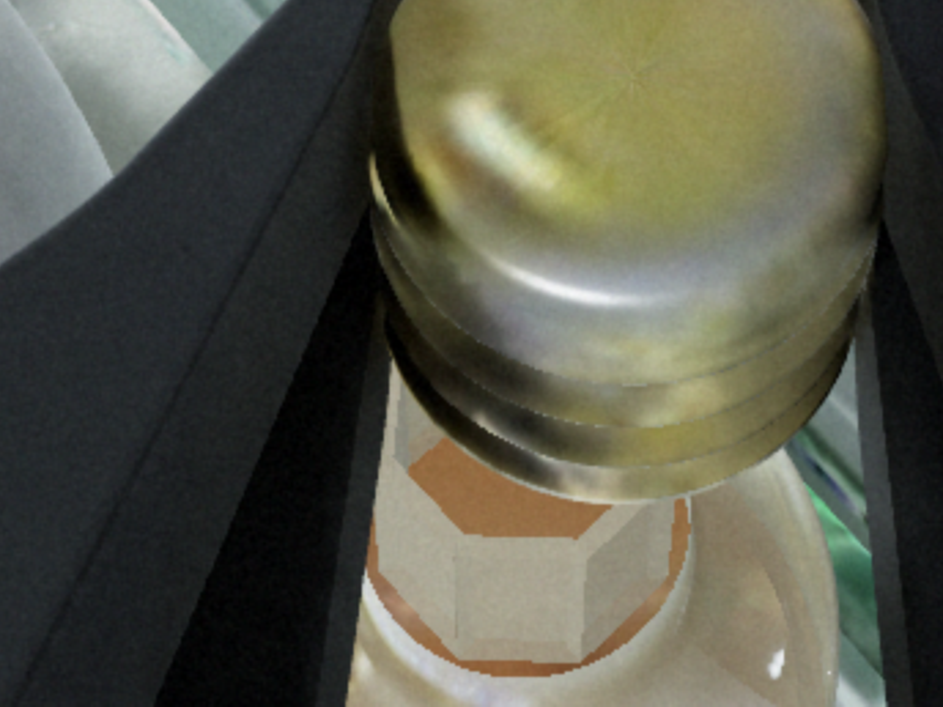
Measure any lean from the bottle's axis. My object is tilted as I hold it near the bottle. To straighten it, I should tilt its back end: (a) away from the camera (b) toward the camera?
a

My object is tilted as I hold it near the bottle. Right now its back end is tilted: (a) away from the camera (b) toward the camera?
b

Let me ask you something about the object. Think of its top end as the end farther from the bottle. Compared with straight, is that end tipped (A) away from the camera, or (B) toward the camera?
B

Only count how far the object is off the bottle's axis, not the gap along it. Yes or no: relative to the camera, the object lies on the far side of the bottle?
No

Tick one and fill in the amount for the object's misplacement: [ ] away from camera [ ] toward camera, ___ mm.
Toward camera, 6.3 mm

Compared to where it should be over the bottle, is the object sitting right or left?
right

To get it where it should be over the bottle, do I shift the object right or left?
left

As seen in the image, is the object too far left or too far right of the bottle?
Too far right
